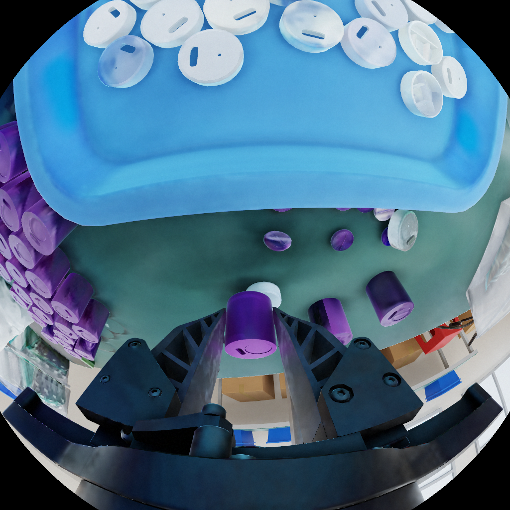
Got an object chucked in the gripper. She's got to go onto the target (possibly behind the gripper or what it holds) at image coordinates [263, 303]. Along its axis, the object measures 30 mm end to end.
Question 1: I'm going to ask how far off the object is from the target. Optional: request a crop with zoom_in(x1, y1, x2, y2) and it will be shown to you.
zoom_in(180, 260, 300, 380)
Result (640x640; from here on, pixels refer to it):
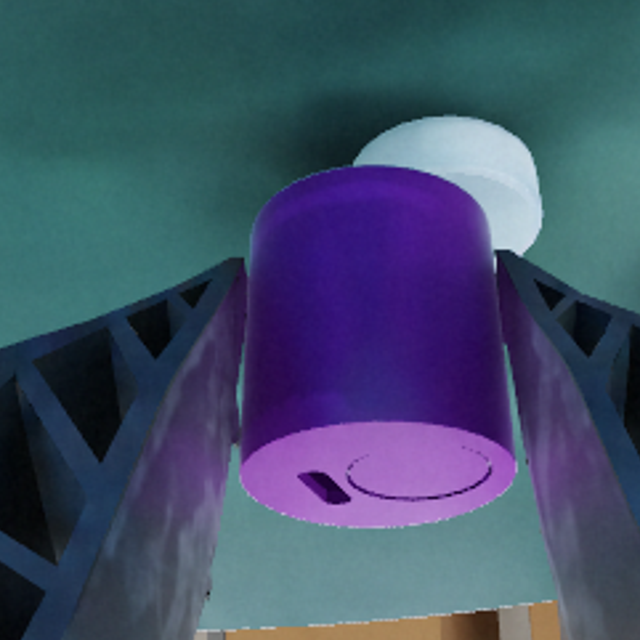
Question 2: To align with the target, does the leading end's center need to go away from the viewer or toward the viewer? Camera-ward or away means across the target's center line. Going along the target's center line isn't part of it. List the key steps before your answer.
Leading end at (371, 239), target at (446, 229)
Gap along the axis ≈ 3.1 mm
Pushed straight on, it lands at (370, 217)
Its miss has a component of 15.7 px toward the viewer
Scale that way ≈ 5.22 px/mm
Offset = 15.7 / 5.22 = 3.0 mm
Answer: Away
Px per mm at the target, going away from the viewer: 5.1
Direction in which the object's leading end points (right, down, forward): [-0.04, -0.65, 0.76]
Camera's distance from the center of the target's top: 13.1 cm
